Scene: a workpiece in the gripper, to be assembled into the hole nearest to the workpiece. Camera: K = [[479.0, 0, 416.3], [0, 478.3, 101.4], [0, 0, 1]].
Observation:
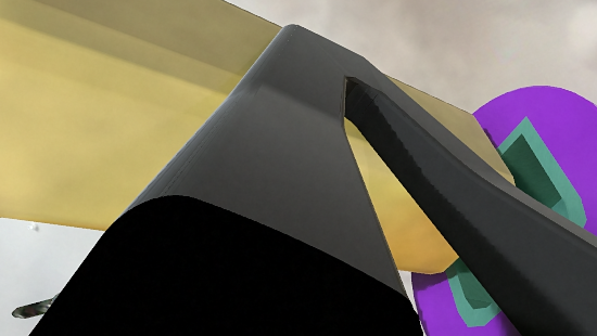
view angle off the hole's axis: 46.4 deg
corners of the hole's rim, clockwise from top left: (521, 133), (578, 224), (472, 320), (439, 222)
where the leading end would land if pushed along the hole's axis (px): (471, 202)
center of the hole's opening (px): (498, 223)
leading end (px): (455, 197)
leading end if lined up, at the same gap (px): (481, 218)

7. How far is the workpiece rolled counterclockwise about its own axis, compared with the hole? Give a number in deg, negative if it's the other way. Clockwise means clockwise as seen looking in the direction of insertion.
0.5

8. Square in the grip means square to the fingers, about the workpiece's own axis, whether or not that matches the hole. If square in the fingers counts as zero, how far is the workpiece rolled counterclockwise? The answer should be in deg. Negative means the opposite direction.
-0.7

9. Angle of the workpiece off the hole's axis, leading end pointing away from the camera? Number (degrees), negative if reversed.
7.9

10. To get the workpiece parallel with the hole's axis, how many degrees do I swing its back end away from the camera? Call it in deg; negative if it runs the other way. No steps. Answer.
7.9
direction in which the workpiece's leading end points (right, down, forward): [0.72, 0.32, 0.61]

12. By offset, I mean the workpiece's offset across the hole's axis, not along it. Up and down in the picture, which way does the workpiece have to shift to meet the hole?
Down

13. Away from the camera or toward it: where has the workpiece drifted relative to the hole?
Away from it

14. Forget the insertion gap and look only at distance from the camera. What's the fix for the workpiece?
Move it toward the camera.
